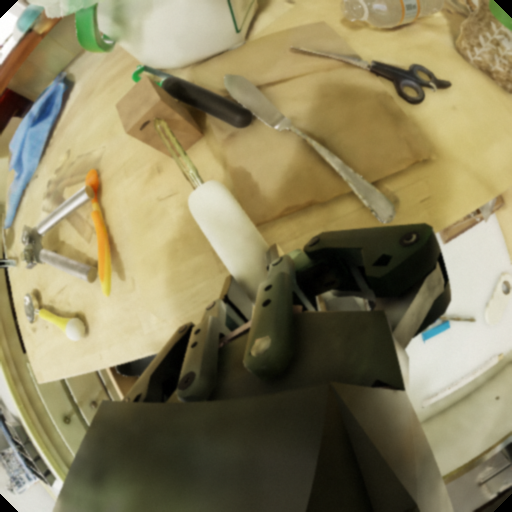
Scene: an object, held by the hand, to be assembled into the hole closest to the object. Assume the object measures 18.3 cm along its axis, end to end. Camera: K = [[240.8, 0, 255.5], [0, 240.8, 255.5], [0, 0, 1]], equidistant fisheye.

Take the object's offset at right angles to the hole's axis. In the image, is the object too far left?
No

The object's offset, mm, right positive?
9 mm

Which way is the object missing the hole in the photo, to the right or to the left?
It's missing it to the right.

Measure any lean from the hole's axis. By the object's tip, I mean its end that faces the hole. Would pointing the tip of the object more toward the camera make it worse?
Yes

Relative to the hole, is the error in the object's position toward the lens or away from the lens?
Toward the lens

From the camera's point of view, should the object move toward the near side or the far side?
Toward the far side.

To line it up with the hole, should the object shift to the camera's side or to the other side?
the other side

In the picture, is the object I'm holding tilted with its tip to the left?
Yes

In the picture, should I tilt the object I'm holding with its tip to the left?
No
